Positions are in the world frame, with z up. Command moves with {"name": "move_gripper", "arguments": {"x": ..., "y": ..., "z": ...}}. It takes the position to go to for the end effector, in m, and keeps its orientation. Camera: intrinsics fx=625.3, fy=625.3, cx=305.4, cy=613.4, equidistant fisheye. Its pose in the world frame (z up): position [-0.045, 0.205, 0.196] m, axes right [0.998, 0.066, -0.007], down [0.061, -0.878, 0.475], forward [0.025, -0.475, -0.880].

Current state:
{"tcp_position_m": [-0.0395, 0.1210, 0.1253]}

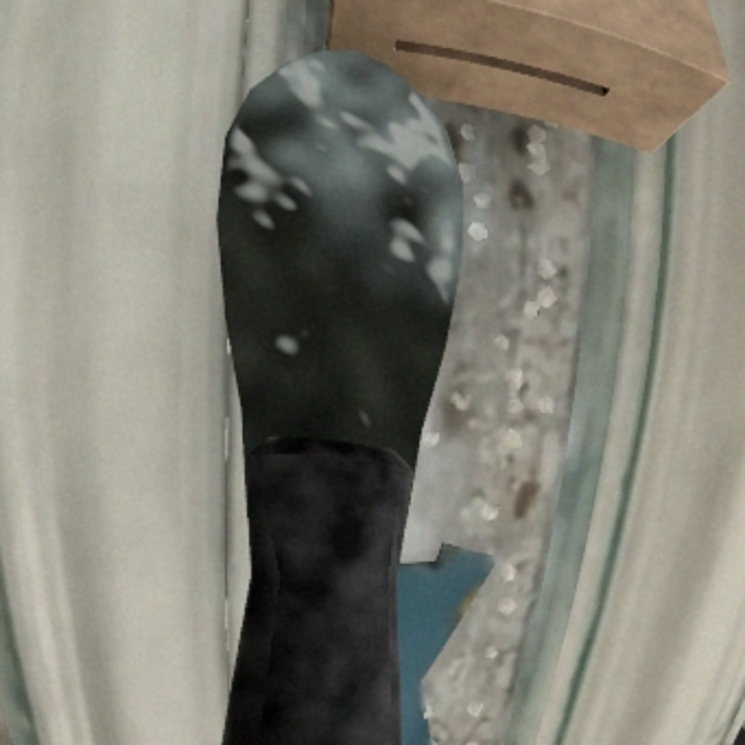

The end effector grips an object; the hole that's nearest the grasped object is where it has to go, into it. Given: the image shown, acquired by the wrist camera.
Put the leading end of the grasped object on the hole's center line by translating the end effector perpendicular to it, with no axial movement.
{"name": "move_gripper", "arguments": {"x": -0.0100, "y": 0.1209, "z": 0.1250}}
